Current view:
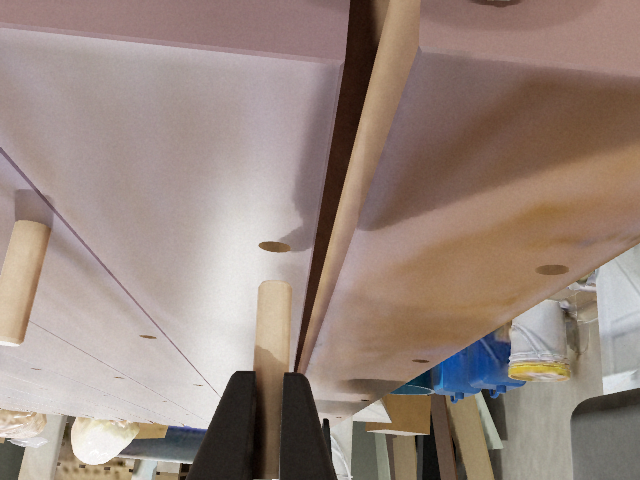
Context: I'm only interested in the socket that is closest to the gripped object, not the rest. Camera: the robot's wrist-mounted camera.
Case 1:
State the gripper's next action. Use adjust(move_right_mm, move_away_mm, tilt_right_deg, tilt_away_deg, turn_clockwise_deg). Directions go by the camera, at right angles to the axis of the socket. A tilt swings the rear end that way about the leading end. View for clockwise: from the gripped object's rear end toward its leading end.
adjust(-0.8, -2.9, -4, 1, 0)
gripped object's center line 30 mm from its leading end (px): [265, 479]
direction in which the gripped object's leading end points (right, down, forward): [0.02, -0.93, 0.36]
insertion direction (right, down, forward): [0.09, -0.94, 0.34]
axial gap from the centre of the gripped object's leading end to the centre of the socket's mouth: 5.4 mm
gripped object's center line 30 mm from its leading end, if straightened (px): [252, 478]
